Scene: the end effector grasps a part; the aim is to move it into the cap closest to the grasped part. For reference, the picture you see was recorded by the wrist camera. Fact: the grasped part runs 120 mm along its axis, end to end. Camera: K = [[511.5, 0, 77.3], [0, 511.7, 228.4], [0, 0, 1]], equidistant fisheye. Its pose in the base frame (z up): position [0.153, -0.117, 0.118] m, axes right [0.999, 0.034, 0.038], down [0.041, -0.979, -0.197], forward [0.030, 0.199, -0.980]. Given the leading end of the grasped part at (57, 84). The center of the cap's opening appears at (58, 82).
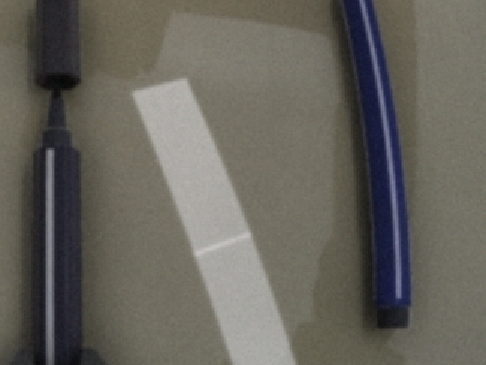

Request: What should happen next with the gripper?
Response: It's lined up and straight, so push it straight in.

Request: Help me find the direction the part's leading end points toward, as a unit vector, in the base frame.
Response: [-0.04, 1.00, -0.03]

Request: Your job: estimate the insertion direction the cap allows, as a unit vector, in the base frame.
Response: [-0.06, 1.00, 0.00]

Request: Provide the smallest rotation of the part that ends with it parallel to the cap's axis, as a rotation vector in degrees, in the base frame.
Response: [2, 0, 1]
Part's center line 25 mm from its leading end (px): (56, 182)
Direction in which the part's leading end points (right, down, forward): [-0.01, -0.97, 0.22]
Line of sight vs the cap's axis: 62°
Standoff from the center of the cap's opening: 0.9 mm
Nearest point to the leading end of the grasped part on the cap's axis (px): (58, 85)
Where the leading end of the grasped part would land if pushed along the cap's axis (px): (57, 80)
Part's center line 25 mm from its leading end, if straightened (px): (58, 183)
